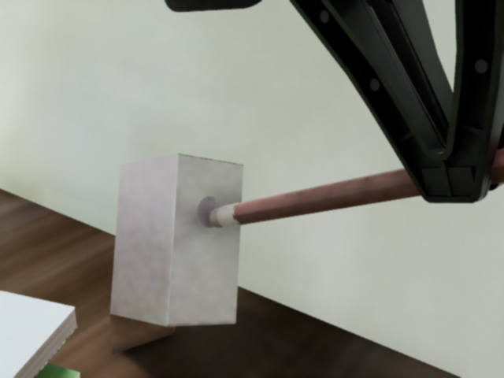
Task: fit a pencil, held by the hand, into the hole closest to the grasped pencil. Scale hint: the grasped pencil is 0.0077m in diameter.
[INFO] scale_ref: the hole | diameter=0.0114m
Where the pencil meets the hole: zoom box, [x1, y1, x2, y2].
[160, 170, 260, 270]
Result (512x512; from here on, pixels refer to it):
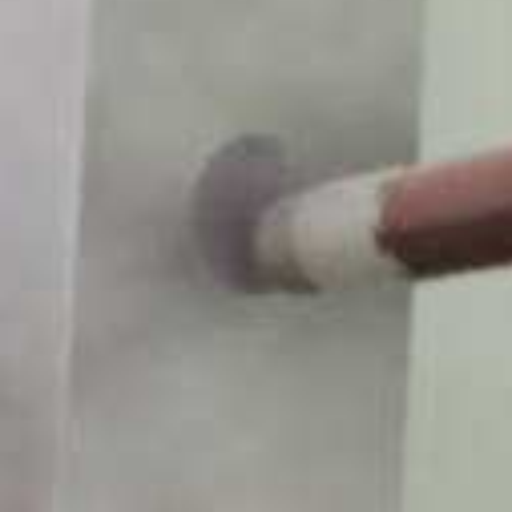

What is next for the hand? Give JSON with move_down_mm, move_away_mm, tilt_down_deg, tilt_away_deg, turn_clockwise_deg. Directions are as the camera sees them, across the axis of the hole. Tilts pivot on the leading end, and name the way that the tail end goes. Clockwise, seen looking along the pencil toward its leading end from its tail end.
{"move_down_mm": -2.4, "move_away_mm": 1.2, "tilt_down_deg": 5, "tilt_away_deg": 0, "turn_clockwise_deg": 0}
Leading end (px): [288, 247]
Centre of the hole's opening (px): [258, 215]
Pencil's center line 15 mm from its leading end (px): [418, 223]
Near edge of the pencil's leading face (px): [247, 249]
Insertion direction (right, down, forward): [-0.63, 0.06, 0.78]
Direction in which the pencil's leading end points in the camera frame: [-0.61, 0.14, 0.78]
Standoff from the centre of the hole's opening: 5.1 mm
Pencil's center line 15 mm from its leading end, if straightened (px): [421, 242]
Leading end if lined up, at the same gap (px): [300, 212]
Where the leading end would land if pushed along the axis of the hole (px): [246, 249]
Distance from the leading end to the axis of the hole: 2.6 mm
